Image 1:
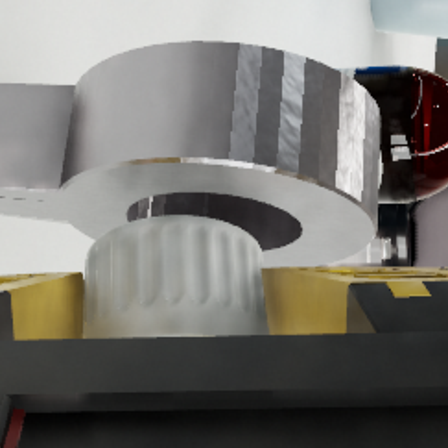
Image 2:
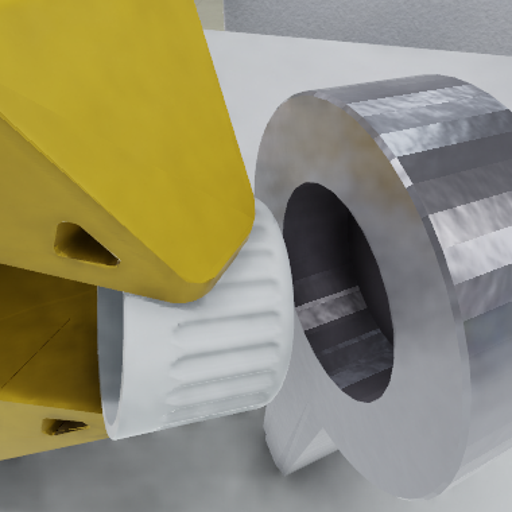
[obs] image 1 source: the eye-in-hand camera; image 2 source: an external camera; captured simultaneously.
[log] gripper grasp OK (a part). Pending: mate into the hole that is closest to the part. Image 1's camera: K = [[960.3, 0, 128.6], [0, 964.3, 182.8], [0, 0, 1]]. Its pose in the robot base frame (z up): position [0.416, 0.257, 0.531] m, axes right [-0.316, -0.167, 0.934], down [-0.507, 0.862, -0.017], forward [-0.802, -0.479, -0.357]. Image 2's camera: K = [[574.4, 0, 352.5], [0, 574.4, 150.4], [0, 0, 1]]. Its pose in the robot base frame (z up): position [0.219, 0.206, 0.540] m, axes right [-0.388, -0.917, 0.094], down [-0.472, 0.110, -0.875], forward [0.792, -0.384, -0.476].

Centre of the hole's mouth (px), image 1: (213, 224)
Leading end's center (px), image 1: (173, 252)
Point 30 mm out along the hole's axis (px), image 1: (197, 399)
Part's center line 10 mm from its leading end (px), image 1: (175, 309)
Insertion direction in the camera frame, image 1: [0.12, -0.93, 0.36]
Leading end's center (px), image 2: (258, 296)
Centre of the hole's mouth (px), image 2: (330, 290)
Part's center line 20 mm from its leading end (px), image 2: (108, 312)
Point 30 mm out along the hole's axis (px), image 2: (97, 369)
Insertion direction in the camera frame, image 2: [0.85, -0.18, 0.49]
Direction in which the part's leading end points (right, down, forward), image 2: [0.87, 0.02, 0.49]
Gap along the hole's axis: 7.5 mm
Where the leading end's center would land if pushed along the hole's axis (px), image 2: (304, 281)
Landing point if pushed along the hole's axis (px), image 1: (178, 210)
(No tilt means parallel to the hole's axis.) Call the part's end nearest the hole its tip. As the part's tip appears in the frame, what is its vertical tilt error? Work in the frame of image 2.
Tip tilted down
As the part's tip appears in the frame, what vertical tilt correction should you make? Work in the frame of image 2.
Tip tilted up
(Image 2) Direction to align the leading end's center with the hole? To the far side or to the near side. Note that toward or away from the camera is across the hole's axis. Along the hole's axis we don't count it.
Near side
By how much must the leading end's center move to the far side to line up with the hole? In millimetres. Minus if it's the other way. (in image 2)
-8.0
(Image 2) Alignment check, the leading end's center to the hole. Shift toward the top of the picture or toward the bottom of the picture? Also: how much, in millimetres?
Down, 2.3 mm
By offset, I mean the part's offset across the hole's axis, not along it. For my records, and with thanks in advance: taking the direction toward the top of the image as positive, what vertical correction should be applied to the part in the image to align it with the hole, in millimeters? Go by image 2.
-2.3 mm
